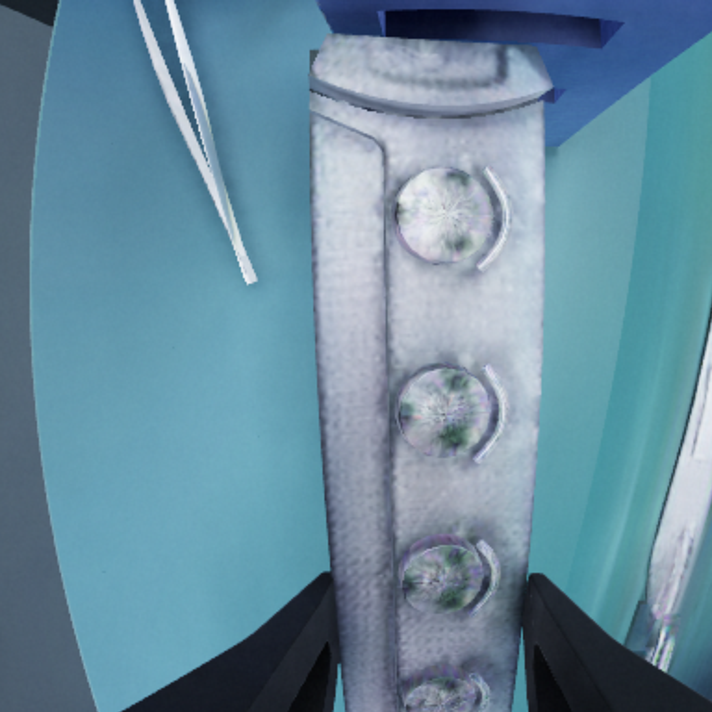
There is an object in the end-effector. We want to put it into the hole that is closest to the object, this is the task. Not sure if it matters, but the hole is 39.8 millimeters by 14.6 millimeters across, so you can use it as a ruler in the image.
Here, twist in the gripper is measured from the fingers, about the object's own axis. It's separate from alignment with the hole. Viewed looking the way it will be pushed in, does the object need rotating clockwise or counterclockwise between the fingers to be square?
counterclockwise

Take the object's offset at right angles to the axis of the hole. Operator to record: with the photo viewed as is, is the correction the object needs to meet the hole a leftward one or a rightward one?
Rightward

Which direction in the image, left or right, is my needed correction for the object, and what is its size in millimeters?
Right, 12.2 mm

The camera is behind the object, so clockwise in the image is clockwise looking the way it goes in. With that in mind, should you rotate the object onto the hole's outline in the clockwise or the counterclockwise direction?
Rotate it in the counterclockwise direction.

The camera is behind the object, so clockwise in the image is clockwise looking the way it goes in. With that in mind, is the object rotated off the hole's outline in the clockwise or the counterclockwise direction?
It's rotated off in the clockwise direction.

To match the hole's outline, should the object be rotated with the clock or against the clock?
against
